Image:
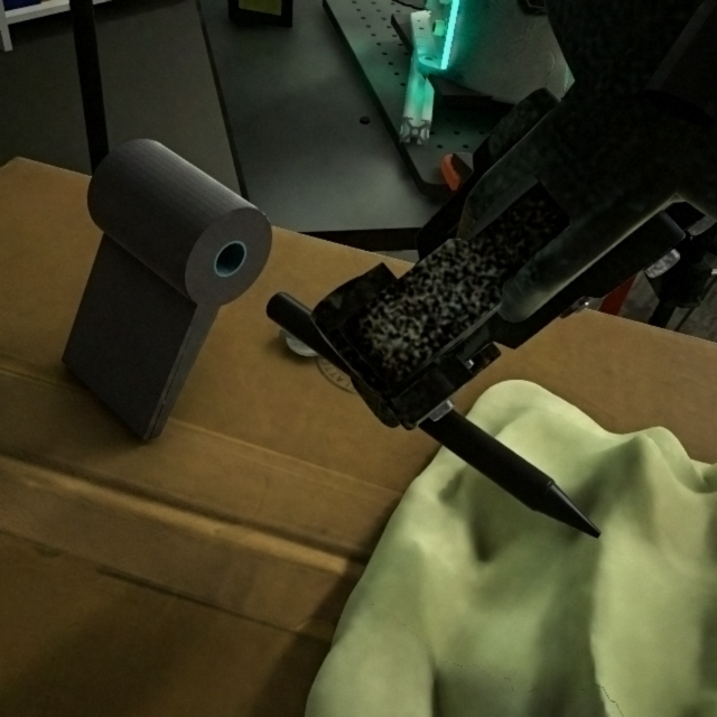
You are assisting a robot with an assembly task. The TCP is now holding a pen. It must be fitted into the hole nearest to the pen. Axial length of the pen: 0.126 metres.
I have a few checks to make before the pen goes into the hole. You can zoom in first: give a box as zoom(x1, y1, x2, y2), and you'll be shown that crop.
zoom(190, 210, 340, 360)
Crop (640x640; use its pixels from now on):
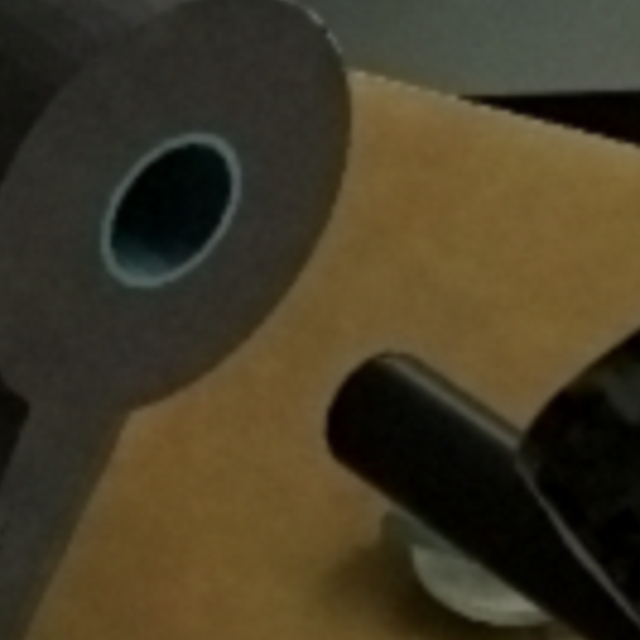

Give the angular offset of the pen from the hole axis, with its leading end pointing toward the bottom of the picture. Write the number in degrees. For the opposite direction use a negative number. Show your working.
Leading end at [363, 400]
20 mm back along its center line: [542, 526]
If it were straight, that would be at [541, 530]
The difference has a component of 3.7 px toward the top of the picture
At about 13.08 px/mm, that's 3.7 / 13.08 = 0.3 mm
Its tail end leans asin(0.3 / 20) = 1° that way, so its leading end points toward the bottom of the picture
Final answer: 1

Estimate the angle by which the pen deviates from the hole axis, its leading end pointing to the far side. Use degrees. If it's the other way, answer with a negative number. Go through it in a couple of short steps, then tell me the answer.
If it were straight, the pen would be seen about 57° from end-on
It's seen about 56° from end-on
Its tail end leans 57 - 56 = 1° to the near side, so its leading end points to the far side
Final answer: 1

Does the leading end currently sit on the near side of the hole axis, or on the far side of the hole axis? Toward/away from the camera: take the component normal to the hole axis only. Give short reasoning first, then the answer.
Leading end at [363, 400], hole at [172, 211]
Gap along the axis ≈ 23.8 mm
Pushed straight in, it lands at [166, 256]
Its miss has a component of 22.7 px to the far side
Scale that way ≈ 7.66 px/mm
Offset = 22.7 / 7.66 = 3.0 mm
Final answer: Far side
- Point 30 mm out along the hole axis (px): [425, 393]
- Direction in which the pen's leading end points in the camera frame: [-0.73, -0.52, 0.44]
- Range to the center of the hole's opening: 26.6 cm
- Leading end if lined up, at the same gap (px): [371, 354]
